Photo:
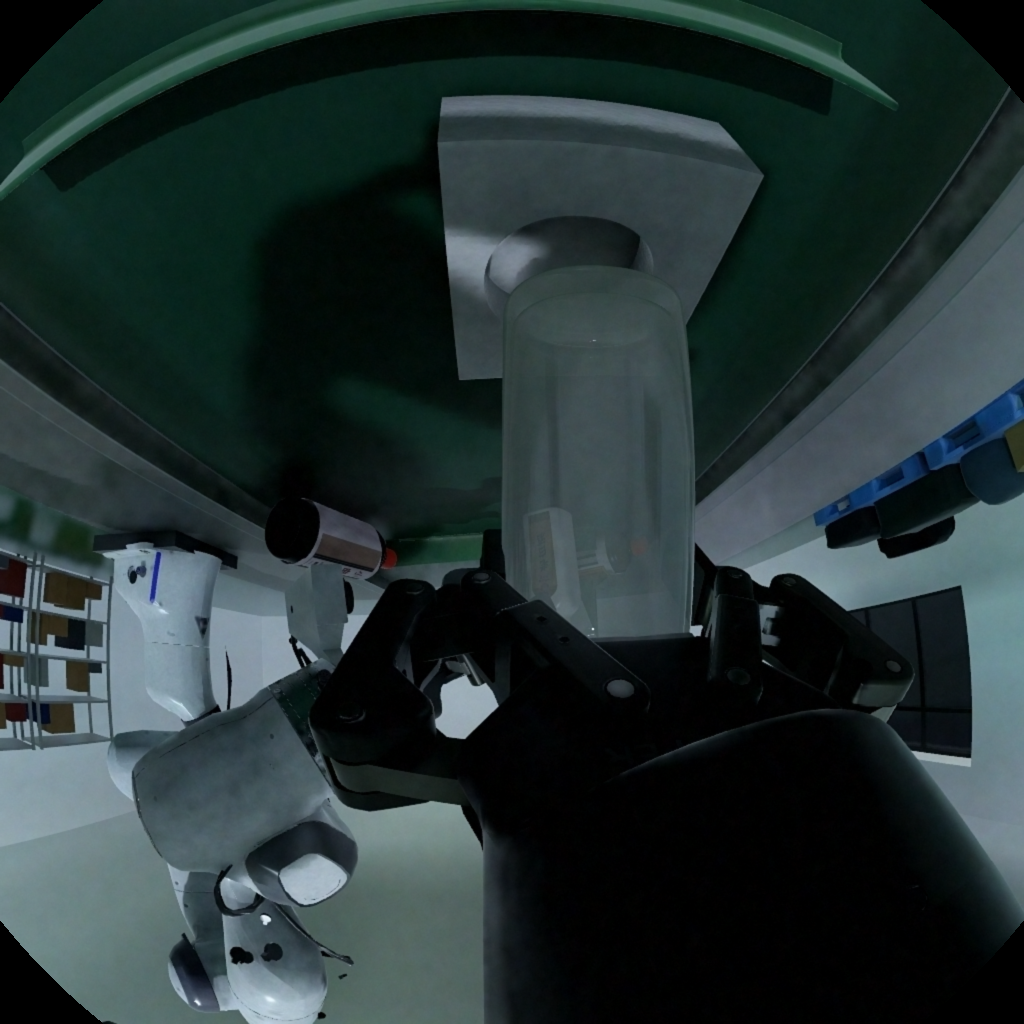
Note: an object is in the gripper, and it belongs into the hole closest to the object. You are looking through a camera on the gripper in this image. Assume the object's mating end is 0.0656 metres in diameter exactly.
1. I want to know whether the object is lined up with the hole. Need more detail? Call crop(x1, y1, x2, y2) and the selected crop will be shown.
crop(360, 60, 990, 690)
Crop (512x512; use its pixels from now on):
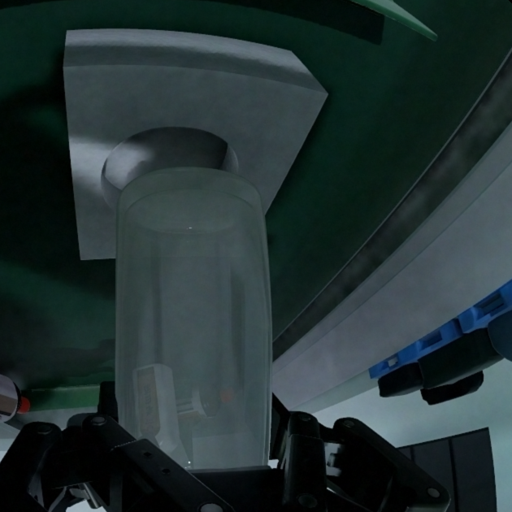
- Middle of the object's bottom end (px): (188, 199)
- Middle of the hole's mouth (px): (170, 180)
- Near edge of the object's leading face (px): (177, 164)
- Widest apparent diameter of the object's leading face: 140 px
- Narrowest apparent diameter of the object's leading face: 60 px
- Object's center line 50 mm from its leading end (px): (192, 306)
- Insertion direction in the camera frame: [-0.08, -0.95, 0.29]
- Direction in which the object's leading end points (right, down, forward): [0.00, -1.00, -0.01]
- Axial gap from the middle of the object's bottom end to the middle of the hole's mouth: 14 mm
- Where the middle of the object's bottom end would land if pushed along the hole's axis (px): (183, 178)

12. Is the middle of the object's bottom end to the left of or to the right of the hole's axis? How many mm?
Right, 6 mm

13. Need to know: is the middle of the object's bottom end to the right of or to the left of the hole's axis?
Right

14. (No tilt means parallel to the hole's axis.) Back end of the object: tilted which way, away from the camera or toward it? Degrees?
Away from the camera, 16°

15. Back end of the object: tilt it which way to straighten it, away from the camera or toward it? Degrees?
Toward the camera, 16°

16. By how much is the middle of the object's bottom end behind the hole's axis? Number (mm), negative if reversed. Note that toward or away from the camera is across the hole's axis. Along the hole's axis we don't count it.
0

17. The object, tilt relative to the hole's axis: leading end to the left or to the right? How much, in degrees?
Right, 9 degrees
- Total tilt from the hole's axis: 18 degrees
